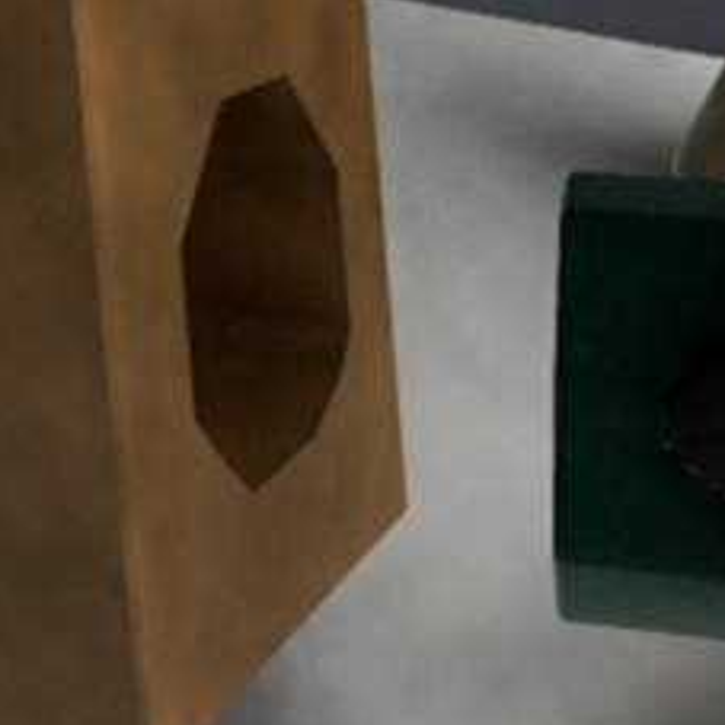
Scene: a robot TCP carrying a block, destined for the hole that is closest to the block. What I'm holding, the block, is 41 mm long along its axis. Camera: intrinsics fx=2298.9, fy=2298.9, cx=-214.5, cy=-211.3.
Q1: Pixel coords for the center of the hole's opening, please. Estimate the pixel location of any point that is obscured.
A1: [273, 277]

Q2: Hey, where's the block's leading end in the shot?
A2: [556, 386]

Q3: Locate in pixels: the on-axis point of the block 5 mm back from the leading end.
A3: [613, 391]

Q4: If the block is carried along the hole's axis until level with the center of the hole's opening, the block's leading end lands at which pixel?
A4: [266, 353]

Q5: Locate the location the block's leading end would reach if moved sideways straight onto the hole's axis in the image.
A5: [560, 304]

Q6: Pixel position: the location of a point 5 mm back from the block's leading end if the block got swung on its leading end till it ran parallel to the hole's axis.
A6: [611, 392]

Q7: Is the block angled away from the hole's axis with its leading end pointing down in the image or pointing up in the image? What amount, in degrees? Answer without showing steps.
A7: Down, 1 degree

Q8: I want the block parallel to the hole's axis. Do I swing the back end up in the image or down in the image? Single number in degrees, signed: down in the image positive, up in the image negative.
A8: 1

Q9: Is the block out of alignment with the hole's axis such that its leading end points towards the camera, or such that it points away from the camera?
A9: Towards

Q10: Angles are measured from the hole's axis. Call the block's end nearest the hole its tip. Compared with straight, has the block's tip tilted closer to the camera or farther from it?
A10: Closer to the camera.
